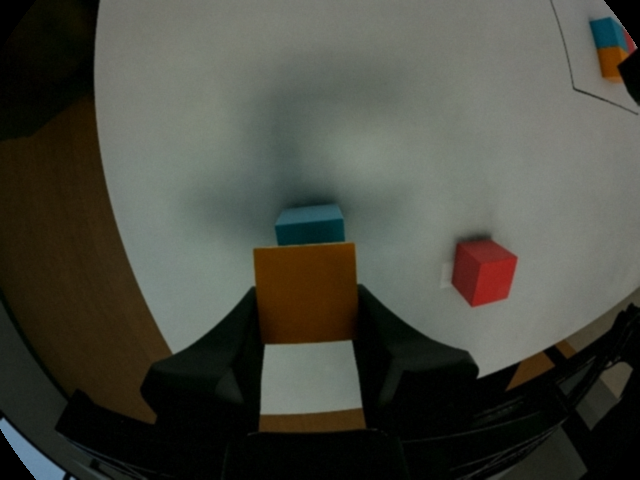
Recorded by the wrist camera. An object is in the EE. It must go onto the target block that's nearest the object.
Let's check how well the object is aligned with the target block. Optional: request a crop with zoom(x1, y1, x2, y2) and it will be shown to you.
zoom(210, 140, 430, 360)
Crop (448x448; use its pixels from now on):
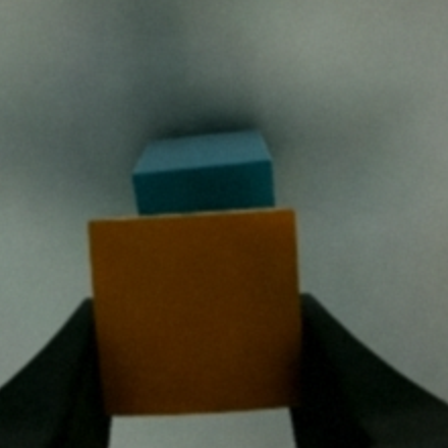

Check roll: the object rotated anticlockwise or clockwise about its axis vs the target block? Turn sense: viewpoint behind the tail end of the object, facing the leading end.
clockwise

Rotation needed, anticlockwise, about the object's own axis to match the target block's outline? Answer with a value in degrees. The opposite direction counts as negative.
3

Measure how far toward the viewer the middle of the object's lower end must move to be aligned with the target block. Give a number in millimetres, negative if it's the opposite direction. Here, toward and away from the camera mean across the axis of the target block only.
7.3

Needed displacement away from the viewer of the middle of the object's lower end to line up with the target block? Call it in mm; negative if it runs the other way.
-7.3

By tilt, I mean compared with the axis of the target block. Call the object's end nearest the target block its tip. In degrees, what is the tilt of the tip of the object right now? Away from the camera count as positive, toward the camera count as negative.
+21°

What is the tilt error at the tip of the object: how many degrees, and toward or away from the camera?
21° away from the camera

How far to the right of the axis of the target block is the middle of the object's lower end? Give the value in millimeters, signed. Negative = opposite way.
-2.3

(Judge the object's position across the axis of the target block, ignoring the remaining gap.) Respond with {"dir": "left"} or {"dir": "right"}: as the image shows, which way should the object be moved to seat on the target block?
{"dir": "right"}

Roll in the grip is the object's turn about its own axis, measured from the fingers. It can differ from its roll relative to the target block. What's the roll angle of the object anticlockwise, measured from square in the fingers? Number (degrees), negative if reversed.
3

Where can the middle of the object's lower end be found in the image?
(200, 287)

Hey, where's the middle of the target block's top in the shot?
(209, 231)

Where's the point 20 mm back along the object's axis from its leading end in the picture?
(198, 300)

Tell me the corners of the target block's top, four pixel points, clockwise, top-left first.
(130, 174), (272, 159), (281, 283), (152, 296)

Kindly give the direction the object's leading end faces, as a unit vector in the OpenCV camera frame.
[-0.03, 0.01, 1.00]

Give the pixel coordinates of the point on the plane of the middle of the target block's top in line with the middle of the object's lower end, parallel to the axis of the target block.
(201, 254)

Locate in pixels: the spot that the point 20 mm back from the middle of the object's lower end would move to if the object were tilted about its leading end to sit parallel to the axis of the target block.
(199, 329)
